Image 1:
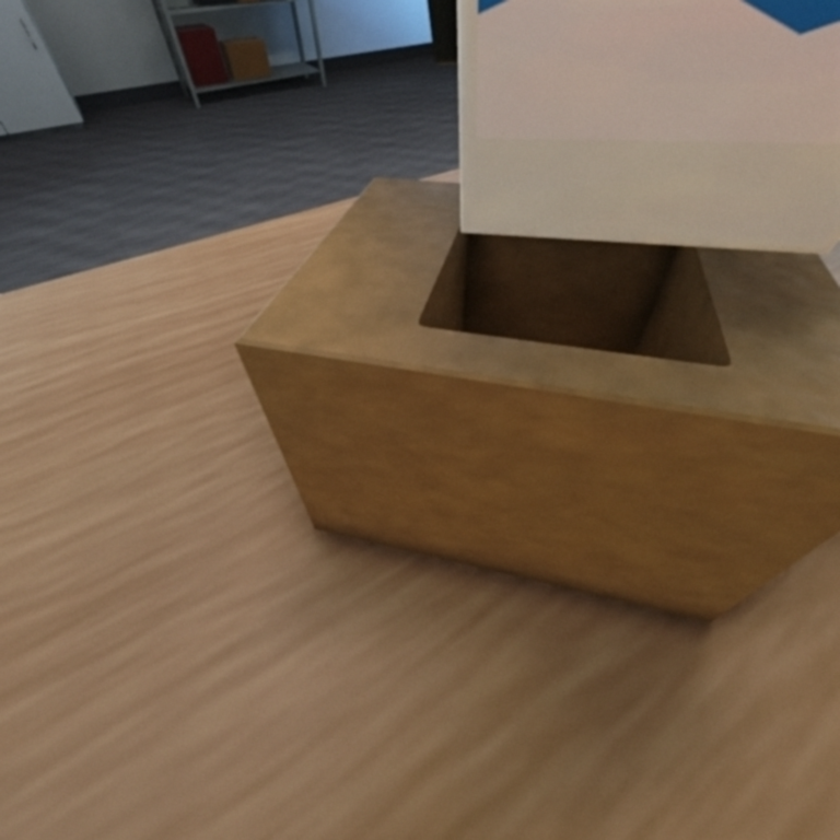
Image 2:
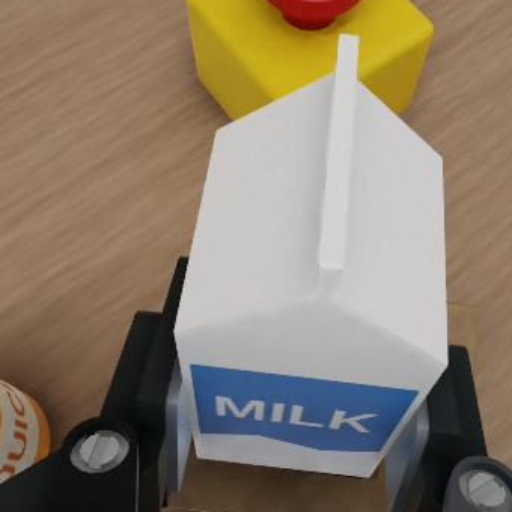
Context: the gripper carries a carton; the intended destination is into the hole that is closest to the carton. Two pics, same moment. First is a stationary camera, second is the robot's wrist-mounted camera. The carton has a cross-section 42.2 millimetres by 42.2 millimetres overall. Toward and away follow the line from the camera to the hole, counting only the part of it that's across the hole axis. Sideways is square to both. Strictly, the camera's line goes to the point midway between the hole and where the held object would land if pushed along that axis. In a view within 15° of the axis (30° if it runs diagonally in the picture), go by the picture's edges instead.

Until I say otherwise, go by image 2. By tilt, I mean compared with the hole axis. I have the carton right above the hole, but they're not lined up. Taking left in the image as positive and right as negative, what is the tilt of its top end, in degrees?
-2°
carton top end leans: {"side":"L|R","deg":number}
{"side":"R","deg":2}
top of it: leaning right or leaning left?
right
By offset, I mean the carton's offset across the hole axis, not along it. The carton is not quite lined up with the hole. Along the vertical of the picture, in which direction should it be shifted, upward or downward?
Upward
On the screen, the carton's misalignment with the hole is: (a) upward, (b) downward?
(b) downward
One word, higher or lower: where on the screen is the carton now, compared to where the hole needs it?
lower
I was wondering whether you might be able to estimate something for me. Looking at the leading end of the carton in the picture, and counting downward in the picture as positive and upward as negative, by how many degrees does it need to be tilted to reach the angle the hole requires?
-9°
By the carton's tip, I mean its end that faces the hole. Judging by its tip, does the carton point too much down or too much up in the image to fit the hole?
down
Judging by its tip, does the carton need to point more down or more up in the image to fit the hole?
up
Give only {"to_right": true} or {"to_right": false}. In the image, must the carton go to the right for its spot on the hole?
{"to_right": true}
